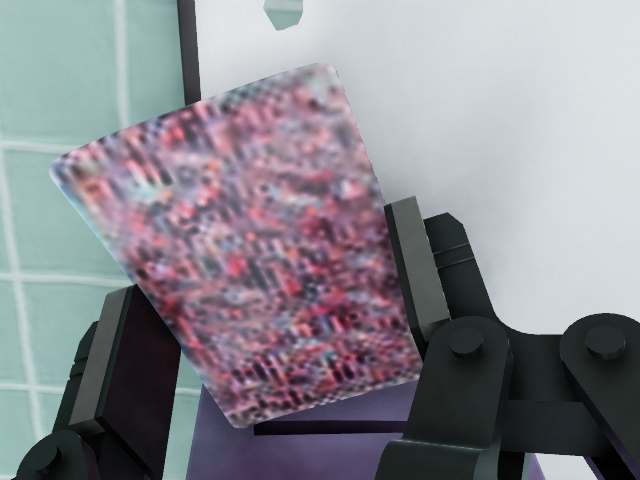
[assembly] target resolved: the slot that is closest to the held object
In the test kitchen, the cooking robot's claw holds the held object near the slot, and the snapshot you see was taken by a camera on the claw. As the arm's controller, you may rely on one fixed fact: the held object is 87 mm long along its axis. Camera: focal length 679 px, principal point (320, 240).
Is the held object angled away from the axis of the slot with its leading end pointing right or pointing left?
Right
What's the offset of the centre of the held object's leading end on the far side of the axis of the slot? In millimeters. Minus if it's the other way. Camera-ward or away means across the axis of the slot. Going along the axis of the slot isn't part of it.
-2.9
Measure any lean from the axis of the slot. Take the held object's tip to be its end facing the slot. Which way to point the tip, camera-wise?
Toward the camera.
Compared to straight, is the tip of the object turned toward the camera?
No
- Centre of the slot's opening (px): (367, 426)
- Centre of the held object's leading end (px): (338, 399)
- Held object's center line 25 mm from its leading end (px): (303, 335)
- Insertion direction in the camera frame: [0.00, 0.88, 0.48]
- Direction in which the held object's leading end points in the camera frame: [0.34, 0.74, 0.58]
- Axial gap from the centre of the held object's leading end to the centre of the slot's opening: 11.3 mm
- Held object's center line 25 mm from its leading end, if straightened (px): (340, 319)
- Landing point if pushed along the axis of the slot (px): (337, 432)
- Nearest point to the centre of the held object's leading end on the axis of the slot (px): (368, 393)
